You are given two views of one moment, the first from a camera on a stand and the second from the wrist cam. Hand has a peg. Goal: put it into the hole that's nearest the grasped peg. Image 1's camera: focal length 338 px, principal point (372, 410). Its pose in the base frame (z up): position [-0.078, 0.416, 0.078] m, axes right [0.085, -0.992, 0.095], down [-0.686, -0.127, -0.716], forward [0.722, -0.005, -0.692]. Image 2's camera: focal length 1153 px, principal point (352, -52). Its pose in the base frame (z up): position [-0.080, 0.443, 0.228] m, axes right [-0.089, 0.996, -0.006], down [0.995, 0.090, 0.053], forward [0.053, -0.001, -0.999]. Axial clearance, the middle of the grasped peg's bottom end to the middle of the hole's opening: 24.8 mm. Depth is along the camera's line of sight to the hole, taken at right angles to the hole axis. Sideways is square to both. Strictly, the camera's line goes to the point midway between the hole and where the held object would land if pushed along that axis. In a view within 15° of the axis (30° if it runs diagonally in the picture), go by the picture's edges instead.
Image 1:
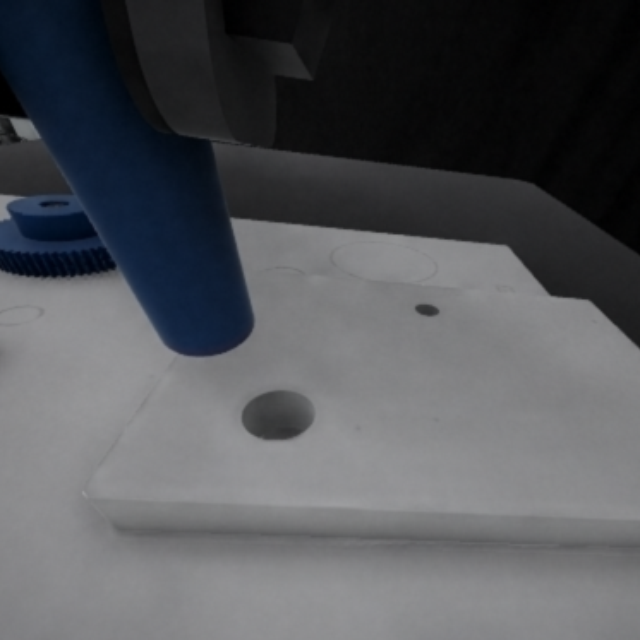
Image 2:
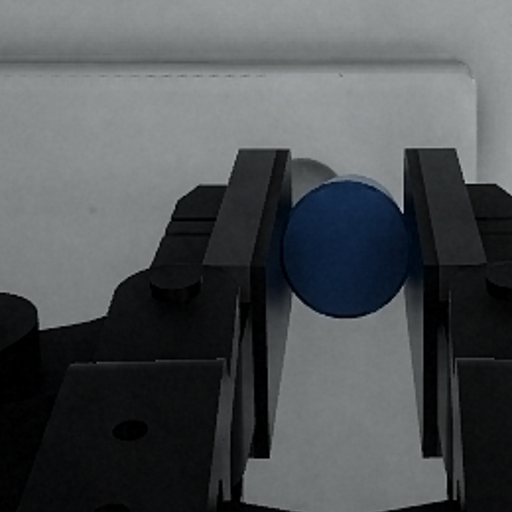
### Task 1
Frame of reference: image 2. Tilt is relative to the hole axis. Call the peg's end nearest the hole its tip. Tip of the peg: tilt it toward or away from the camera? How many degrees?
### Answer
Toward, 13.1°
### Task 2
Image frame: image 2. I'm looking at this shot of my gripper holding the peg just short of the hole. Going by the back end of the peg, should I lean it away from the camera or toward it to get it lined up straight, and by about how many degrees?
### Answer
Away from the camera, 13.1°
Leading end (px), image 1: (208, 324)
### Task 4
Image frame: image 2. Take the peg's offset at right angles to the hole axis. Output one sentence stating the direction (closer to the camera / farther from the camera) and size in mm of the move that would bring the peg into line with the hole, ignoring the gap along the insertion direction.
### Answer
Move it 4.5 mm farther from the camera.
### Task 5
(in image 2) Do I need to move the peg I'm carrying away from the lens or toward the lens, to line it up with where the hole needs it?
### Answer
I need to move it away from the lens.
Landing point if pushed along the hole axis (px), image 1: (234, 421)
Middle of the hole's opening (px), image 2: (301, 204)
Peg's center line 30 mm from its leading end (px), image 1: (120, 108)
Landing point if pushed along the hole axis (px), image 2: (352, 185)
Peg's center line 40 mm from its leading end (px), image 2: (347, 243)
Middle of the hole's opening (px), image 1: (279, 413)
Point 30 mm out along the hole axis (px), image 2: (291, 257)
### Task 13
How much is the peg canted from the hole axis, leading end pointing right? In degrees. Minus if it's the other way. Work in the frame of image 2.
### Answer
1.9
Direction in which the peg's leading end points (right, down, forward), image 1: [-0.10, 0.54, 0.84]
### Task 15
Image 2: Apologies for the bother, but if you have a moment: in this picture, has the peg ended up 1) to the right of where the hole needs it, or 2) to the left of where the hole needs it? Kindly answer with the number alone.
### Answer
1
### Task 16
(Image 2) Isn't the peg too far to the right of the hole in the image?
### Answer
Yes
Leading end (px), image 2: (351, 225)
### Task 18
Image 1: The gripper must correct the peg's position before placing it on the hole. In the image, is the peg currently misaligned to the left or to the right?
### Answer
To the left
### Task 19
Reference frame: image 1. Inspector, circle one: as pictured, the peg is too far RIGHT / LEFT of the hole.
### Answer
Left
